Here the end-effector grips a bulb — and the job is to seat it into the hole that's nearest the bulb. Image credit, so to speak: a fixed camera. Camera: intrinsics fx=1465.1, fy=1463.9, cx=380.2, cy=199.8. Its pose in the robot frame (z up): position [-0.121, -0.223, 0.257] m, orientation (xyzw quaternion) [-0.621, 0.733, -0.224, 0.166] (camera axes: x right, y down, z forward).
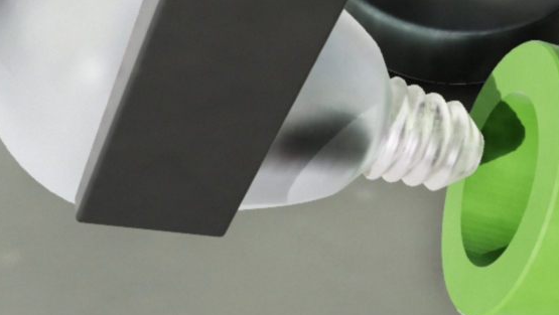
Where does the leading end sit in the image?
[478, 155]

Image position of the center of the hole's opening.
[497, 178]

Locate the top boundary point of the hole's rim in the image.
[519, 89]

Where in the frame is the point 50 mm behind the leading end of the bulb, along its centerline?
[209, 74]

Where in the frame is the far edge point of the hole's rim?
[467, 170]

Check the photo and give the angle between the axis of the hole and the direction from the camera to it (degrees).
68°

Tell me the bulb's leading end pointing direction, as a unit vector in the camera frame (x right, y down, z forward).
[0.90, 0.26, 0.34]

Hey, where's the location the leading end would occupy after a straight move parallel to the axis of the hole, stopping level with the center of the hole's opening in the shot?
[496, 160]

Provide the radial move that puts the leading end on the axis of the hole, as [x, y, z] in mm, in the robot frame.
[-4.2, 0.7, 0.5]

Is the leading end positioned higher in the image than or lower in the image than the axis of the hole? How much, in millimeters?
higher, 3.1 mm

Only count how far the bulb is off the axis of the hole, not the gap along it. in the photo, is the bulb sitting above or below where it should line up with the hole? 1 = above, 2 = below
1

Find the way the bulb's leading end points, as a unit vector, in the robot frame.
[-0.19, -0.90, -0.40]

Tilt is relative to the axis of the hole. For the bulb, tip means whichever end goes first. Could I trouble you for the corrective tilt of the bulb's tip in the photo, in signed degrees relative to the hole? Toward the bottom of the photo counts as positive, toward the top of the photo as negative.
-3°

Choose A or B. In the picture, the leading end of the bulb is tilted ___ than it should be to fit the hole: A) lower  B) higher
A

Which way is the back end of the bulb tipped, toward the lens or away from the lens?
Toward the lens

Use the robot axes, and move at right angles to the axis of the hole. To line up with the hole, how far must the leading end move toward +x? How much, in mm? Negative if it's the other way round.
-4.2

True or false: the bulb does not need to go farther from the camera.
True

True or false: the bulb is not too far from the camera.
False

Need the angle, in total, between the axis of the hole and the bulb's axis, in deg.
4°
